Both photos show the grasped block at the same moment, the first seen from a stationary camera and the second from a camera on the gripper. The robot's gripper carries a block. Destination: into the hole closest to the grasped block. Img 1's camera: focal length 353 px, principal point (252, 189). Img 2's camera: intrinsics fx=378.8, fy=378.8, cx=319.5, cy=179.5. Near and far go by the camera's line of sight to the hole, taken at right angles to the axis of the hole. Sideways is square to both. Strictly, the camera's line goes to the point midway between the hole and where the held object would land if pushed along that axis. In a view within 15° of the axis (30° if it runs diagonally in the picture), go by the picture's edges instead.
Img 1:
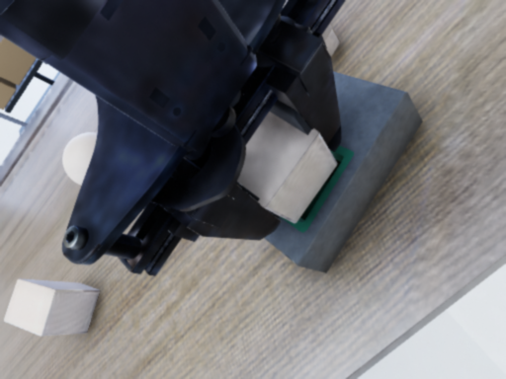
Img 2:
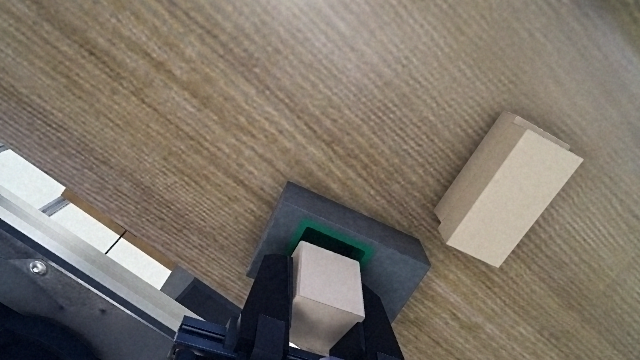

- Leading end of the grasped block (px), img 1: (288, 176)
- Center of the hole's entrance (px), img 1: (296, 175)
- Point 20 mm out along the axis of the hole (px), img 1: (271, 158)
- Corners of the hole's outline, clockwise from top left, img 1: (291, 131), (344, 156), (302, 223), (255, 191)
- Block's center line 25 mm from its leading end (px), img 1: (266, 154)
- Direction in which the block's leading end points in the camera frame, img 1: [0.40, 0.28, 0.87]
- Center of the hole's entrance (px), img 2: (322, 263)
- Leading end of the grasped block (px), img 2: (316, 271)
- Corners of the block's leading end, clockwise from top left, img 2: (300, 239), (360, 261), (330, 299), (275, 280)
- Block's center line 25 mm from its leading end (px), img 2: (316, 316)
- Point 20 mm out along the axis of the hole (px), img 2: (322, 289)
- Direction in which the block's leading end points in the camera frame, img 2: [0.01, -0.55, 0.83]
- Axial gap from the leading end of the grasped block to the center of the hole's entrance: 6.0 mm
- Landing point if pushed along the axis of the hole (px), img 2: (317, 263)
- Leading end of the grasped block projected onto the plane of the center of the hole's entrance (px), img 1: (295, 181)

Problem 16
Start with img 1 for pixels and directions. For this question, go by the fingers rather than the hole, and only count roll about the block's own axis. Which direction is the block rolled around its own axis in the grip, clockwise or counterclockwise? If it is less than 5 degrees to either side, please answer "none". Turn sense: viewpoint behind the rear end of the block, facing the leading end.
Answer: none

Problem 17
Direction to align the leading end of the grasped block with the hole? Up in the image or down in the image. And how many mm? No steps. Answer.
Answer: Up, 2.4 mm

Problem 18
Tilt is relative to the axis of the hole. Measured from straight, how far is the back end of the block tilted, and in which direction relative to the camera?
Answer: 11.3°, toward the camera

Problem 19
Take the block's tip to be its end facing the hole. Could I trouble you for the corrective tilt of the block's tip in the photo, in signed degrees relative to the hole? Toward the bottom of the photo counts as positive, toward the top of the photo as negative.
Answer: -6.0°

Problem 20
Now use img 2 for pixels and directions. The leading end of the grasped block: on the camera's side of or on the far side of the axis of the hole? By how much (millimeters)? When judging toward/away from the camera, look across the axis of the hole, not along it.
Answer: Far side, 0.1 mm

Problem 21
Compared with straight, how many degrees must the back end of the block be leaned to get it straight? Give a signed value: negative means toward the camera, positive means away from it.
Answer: -12.8°

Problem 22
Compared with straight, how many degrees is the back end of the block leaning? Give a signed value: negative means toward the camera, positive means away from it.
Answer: +12.8°

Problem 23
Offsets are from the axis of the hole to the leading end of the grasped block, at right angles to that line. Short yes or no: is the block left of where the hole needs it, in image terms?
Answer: Yes

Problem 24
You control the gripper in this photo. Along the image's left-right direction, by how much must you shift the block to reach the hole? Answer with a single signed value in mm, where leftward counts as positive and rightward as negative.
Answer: -2.7 mm
